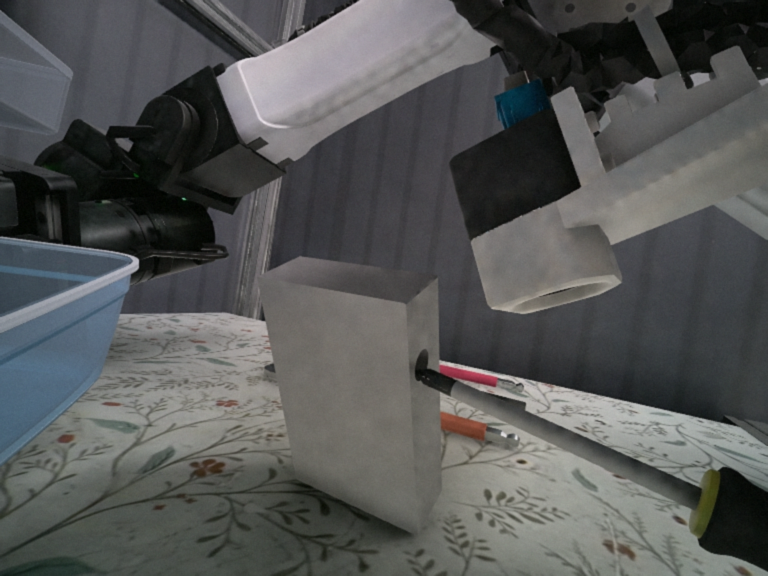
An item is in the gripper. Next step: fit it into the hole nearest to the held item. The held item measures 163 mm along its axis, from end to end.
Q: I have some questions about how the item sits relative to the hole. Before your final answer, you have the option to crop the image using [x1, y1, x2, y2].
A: [370, 310, 510, 450]
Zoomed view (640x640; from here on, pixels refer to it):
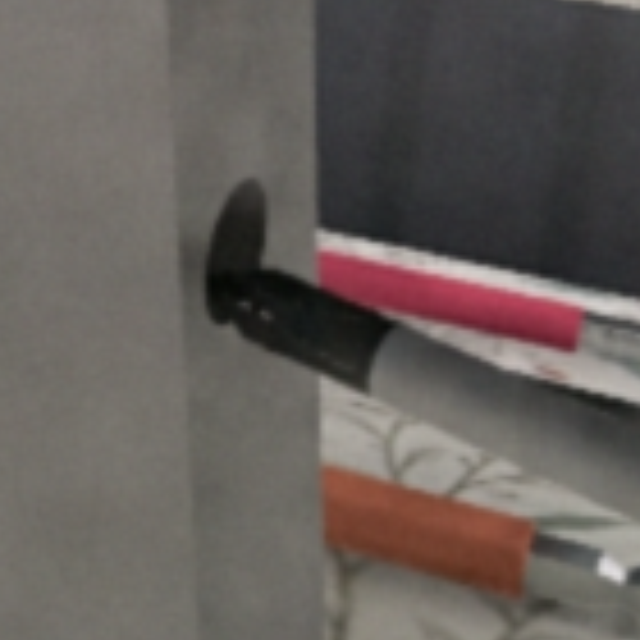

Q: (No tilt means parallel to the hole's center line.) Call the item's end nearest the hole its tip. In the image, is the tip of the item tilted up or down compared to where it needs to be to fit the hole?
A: up

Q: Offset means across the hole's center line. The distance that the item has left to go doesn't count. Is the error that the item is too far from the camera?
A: No

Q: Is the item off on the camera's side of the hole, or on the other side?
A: the camera's side
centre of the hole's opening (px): x=236, y=251
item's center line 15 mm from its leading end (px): x=393, y=363
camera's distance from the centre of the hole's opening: 14.6 cm
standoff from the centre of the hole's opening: 0 mm
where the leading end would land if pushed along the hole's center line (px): x=206, y=279
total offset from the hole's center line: 5 mm
